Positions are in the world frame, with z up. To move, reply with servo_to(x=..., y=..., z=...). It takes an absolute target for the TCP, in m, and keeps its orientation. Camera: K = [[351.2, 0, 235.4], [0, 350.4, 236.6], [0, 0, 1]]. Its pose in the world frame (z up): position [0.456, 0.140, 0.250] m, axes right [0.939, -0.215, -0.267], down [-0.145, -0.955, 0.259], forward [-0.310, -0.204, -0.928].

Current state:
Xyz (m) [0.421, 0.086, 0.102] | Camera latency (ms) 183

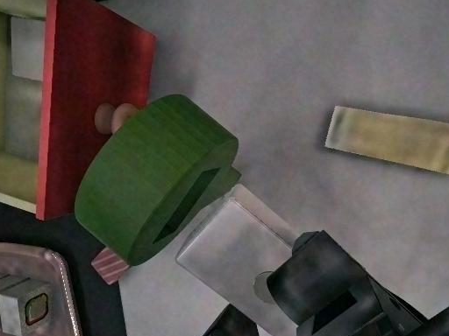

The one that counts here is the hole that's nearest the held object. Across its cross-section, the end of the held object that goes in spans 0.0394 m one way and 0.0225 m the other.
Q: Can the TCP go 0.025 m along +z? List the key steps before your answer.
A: Now at [0.421, 0.086, 0.102]
Move by [0.000, 0.000, 0.025]
x: 0.421 + 0.000 = 0.421
y: 0.086 + 0.000 = 0.086
z: 0.102 + 0.025 = 0.127
So: servo_to(x=0.421, y=0.086, z=0.127)

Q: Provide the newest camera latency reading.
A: 183 ms
